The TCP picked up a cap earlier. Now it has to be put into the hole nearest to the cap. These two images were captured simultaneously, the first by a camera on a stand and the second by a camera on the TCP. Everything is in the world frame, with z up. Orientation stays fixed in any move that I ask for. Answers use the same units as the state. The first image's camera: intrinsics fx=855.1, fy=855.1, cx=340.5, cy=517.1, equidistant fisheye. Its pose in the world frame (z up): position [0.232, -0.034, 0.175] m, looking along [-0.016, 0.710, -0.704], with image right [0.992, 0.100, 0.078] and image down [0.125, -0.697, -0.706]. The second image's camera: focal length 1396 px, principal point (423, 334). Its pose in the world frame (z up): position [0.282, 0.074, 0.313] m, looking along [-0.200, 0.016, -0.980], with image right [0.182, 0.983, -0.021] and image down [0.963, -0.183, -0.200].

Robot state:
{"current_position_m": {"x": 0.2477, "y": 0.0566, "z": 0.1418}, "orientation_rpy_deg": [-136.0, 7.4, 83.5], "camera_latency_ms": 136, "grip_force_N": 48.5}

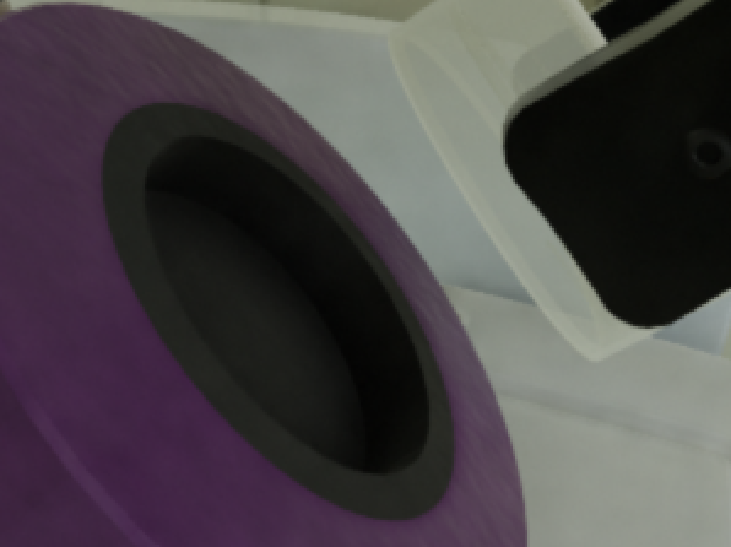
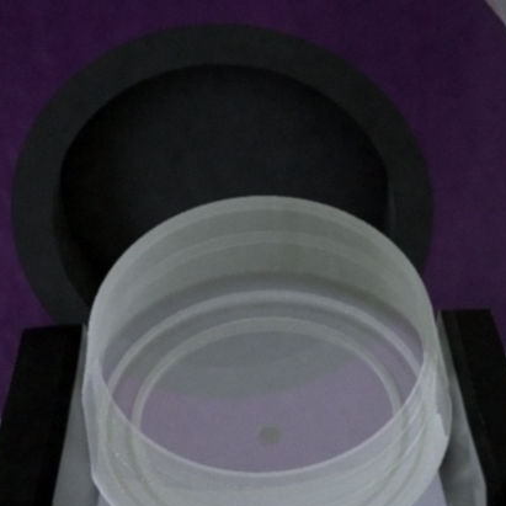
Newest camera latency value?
136 ms
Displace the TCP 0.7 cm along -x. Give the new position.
{"x": 0.2407, "y": 0.0566, "z": 0.1418}
